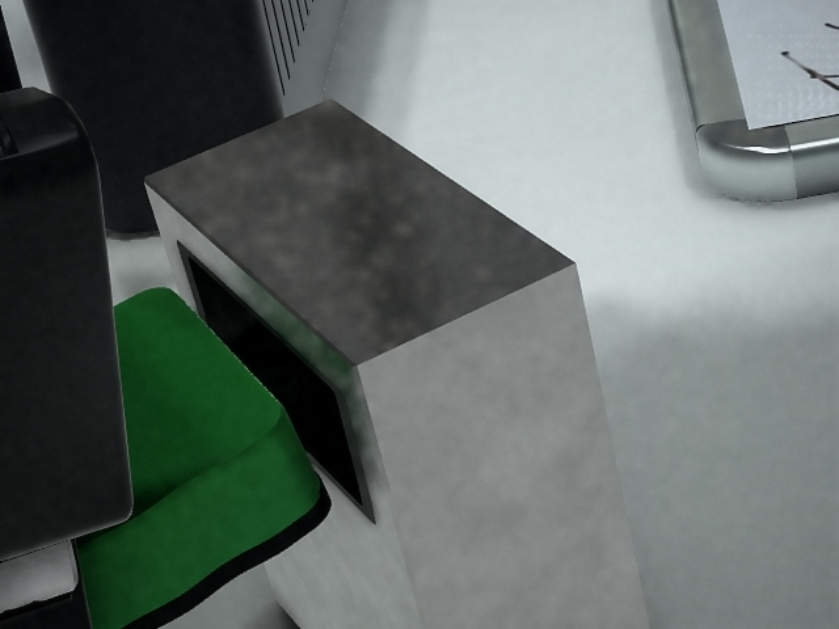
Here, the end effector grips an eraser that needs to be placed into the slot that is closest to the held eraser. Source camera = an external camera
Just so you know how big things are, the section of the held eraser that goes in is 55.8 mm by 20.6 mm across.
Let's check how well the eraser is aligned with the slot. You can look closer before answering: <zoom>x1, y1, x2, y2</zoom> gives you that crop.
<zoom>50, 129, 550, 629</zoom>
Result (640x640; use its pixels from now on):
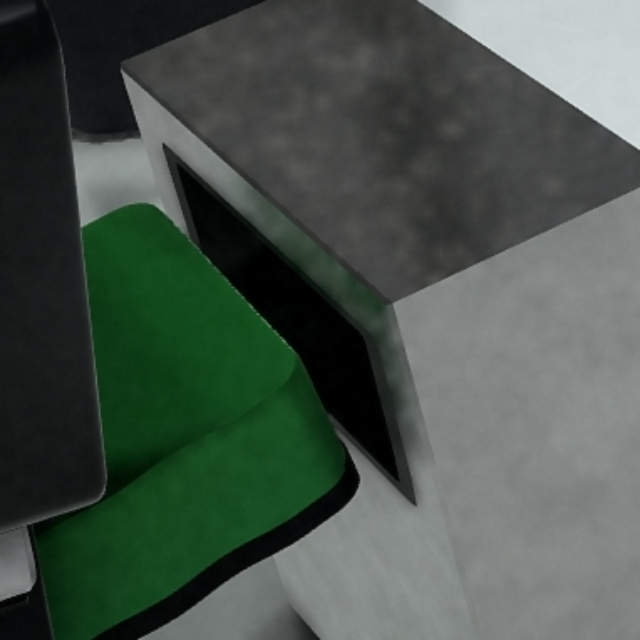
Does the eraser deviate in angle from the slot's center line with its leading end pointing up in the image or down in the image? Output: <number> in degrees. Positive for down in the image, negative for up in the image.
-6.7
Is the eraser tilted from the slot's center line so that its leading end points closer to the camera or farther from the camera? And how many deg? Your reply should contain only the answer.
closer, 5.7 degrees
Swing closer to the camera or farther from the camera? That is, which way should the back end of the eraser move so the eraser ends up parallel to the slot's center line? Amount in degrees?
closer, 5.7 degrees
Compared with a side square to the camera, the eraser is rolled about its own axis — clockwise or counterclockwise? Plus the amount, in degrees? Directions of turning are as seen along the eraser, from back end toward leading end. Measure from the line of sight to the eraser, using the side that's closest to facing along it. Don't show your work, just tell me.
clockwise, 33.1 degrees
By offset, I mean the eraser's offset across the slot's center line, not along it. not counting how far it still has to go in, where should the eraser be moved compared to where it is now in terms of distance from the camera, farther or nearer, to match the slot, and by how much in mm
farther, 5.2 mm
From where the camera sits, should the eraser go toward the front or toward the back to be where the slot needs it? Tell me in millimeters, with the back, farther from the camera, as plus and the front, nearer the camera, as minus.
+5.2 mm
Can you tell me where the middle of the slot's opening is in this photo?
[284, 316]
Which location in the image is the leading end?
[257, 333]
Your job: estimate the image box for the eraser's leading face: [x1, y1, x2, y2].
[152, 192, 372, 486]
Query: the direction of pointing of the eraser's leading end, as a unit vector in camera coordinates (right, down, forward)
[0.83, -0.51, 0.21]
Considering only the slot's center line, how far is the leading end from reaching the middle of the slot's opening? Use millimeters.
5.2 mm
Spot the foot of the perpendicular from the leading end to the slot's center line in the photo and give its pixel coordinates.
[247, 334]
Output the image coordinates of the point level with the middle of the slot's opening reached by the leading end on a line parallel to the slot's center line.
[295, 316]
